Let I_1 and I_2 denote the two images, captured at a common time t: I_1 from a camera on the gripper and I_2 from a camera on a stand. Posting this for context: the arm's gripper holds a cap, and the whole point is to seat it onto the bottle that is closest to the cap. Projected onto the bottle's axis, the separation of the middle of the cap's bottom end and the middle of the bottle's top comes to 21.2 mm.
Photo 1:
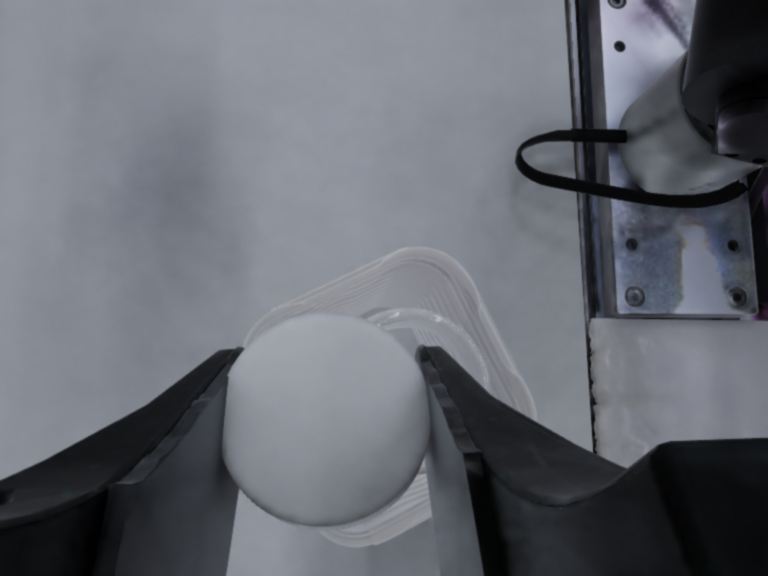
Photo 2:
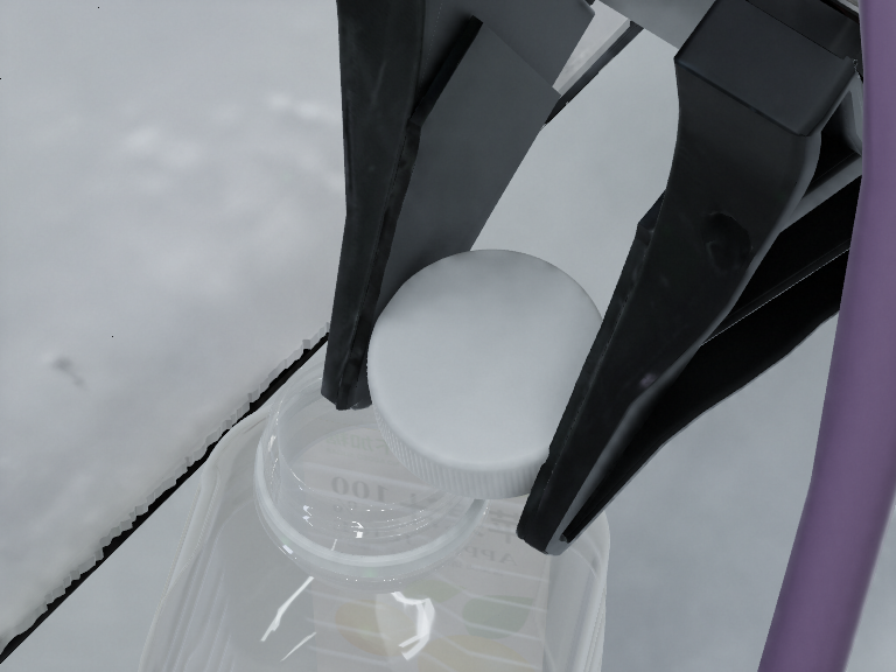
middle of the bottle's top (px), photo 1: (415, 388)
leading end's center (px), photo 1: (328, 424)
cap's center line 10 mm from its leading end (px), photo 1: (324, 414)
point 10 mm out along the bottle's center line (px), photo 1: (421, 388)
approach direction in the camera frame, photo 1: [-0.09, 0.16, 0.98]
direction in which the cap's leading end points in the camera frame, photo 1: [-0.02, 0.36, 0.93]
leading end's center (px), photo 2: (492, 387)
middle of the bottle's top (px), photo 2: (371, 425)
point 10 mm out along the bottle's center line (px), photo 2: (370, 390)
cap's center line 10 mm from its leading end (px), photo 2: (488, 362)
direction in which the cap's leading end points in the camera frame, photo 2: [0.08, 0.41, 0.91]
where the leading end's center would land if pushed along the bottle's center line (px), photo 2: (491, 460)
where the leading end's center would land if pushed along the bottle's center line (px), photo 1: (327, 421)
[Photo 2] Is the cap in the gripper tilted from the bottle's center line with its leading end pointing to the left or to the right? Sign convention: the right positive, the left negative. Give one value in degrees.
5
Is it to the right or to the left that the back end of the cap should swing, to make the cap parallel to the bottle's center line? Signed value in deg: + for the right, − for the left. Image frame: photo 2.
5
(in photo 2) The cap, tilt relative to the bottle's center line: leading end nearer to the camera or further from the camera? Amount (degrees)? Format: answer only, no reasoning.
12 degrees further
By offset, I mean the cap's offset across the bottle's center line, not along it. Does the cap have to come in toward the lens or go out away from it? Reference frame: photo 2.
out
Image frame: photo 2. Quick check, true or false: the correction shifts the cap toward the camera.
False
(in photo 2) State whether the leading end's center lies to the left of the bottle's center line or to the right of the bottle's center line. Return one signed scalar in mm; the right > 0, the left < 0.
20.1
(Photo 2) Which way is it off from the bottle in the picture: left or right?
Right
